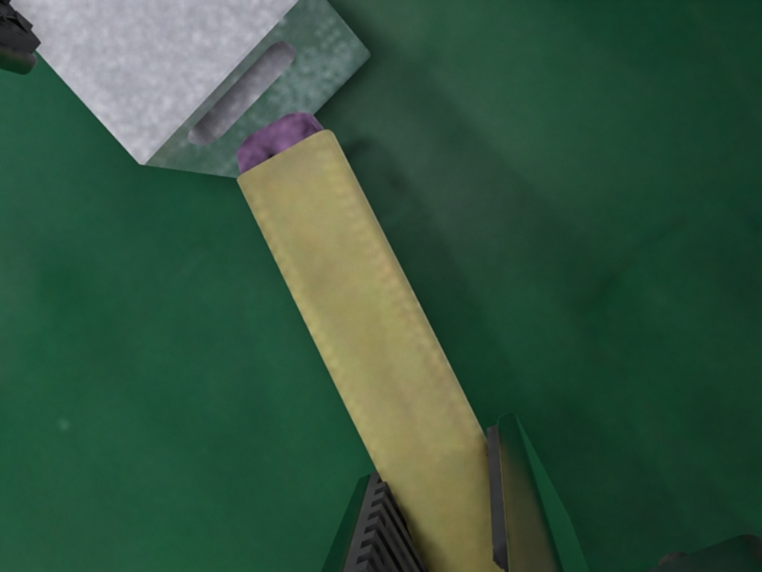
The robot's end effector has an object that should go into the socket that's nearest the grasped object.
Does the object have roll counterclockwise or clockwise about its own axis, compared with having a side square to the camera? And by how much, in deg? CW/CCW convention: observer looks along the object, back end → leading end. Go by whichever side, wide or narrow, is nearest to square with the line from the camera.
11° counterclockwise
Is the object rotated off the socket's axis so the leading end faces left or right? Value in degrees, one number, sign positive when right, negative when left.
+16
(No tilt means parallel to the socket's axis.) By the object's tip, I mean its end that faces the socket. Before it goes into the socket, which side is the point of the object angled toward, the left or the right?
It's angled toward the right.
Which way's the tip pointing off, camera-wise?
Away from the camera.
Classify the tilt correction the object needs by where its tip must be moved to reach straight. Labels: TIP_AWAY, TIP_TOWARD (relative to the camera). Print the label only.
TIP_TOWARD
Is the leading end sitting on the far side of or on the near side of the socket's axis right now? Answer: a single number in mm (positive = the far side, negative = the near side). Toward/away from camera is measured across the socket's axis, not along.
+1.7
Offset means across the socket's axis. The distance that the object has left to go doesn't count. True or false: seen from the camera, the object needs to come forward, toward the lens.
True
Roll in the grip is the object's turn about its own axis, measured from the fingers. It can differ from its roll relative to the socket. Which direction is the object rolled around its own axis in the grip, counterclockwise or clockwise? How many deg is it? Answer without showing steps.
3° clockwise
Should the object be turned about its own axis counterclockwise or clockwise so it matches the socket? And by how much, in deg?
2° counterclockwise
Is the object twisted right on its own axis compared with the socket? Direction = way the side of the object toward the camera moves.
Yes
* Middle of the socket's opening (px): (242,95)
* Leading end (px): (271,127)
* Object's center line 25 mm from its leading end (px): (331,250)
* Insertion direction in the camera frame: [-0.68, -0.74, 0.04]
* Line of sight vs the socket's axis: 70°
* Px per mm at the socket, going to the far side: 2.0
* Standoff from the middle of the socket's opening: 7.3 mm
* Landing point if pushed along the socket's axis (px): (244,98)
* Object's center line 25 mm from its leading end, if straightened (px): (363,228)
